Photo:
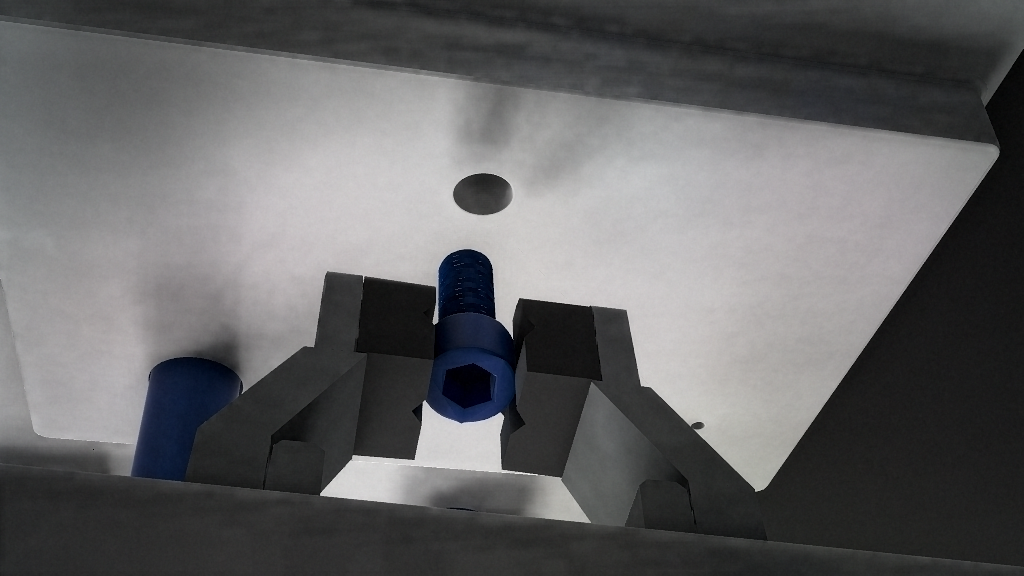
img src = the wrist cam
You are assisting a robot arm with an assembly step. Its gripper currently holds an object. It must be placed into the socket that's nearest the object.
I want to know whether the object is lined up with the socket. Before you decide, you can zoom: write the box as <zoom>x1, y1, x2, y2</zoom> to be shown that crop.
<zoom>210, 110, 670, 570</zoom>
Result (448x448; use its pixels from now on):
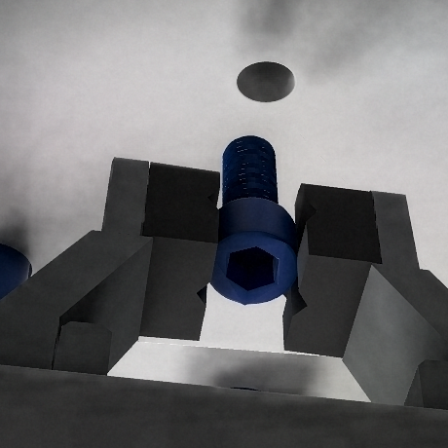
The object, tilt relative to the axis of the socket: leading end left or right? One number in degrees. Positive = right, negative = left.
-1
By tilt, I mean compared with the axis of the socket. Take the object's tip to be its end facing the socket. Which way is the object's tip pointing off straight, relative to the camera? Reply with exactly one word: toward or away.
away
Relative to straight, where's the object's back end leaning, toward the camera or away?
It's leaning toward the camera.
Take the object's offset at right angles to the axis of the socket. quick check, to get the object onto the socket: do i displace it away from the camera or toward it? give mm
toward the camera, 4 mm
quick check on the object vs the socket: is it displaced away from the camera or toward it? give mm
away from the camera, 4 mm
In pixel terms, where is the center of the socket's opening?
[266, 82]
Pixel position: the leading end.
[249, 156]
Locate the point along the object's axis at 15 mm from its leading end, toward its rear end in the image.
[250, 211]
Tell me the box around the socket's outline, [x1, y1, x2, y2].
[238, 62, 294, 102]
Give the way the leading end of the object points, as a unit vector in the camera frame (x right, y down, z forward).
[-0.05, -0.54, 0.84]
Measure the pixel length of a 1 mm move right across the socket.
6.4
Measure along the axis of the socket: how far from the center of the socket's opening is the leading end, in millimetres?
12 mm
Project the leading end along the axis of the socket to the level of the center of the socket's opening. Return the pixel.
[249, 100]
